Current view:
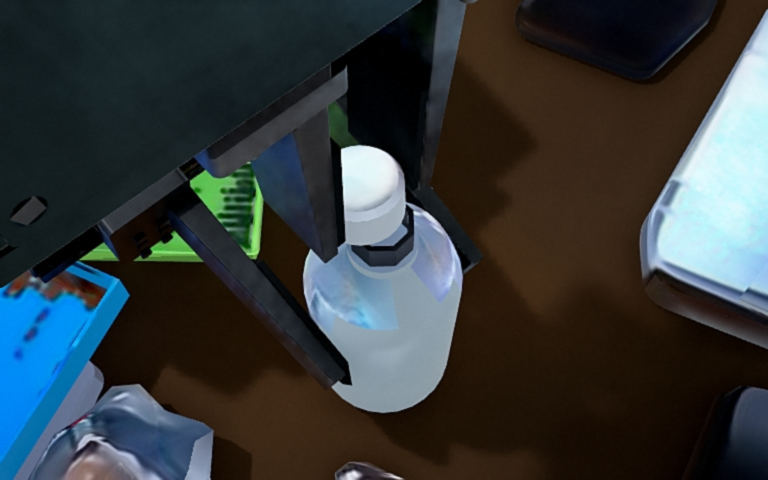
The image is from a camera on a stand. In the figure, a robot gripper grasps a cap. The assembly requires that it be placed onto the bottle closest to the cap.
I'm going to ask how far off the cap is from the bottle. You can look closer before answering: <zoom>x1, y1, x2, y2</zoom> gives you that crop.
<zoom>290, 80, 500, 290</zoom>
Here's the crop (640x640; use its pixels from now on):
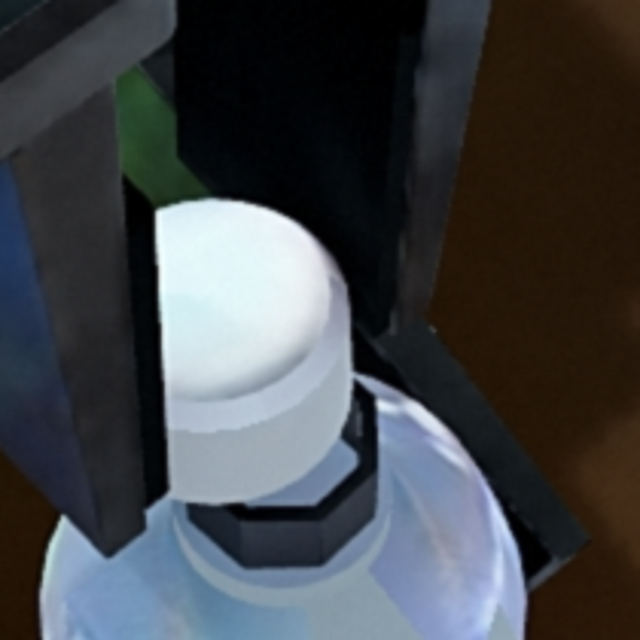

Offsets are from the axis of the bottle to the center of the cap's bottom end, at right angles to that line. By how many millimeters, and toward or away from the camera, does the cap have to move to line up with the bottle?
3 mm toward the camera.

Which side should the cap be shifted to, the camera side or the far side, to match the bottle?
The camera side, 3 mm.

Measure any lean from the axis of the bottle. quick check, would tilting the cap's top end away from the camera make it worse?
yes

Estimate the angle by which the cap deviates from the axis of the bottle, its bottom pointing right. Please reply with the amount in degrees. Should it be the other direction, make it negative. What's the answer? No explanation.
+2
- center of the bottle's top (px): [281, 433]
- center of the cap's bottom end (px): [218, 388]
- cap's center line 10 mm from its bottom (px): [210, 319]
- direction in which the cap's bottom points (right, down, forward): [0.04, 0.51, 0.86]
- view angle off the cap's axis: 33°
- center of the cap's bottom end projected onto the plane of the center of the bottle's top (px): [218, 403]
